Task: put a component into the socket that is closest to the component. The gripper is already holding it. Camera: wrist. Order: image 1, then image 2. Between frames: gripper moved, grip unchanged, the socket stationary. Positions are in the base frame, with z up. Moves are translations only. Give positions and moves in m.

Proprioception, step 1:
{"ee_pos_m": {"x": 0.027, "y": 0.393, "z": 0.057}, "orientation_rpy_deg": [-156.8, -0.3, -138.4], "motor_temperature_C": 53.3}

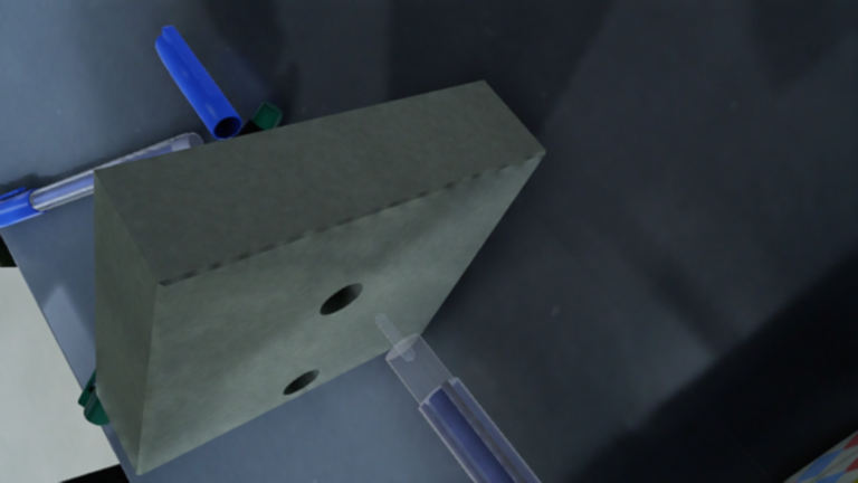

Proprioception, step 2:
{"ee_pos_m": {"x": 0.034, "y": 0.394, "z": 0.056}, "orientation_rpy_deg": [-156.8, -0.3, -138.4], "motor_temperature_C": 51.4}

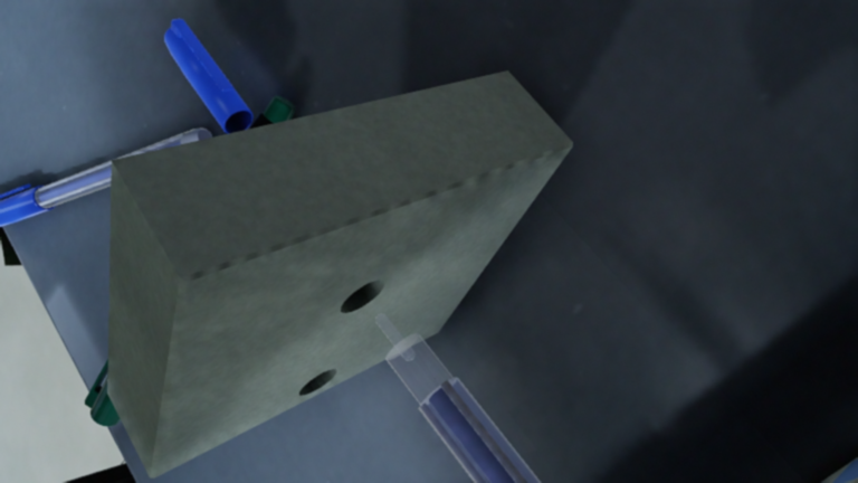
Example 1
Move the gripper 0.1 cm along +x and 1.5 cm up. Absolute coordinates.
{"x": 0.035, "y": 0.394, "z": 0.071}
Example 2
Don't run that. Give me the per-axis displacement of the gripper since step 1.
{"x": 0.007, "y": 0.001, "z": -0.001}
